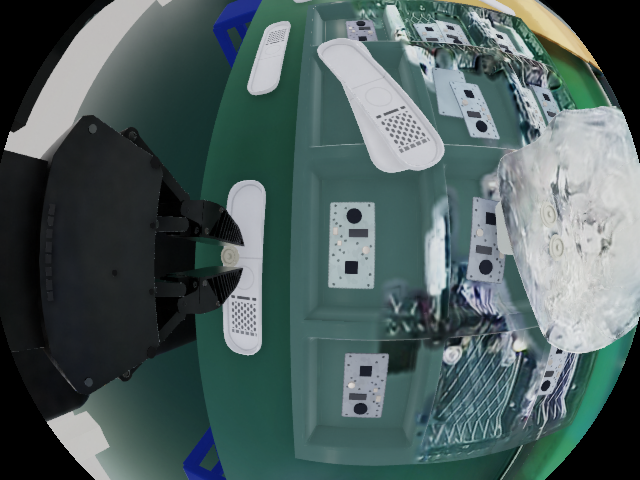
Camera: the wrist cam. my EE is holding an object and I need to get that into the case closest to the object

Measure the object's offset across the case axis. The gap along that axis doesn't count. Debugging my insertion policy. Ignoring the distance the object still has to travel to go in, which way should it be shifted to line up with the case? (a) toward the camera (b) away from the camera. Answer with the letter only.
a
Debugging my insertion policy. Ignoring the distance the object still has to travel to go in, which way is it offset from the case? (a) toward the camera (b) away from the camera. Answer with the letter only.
b
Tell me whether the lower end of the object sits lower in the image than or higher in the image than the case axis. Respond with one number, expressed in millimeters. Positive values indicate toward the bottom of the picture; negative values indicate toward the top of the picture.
-10
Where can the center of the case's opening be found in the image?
(240, 268)
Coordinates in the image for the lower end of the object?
(230, 256)
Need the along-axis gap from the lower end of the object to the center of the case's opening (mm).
2 mm
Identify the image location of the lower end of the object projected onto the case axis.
(239, 268)
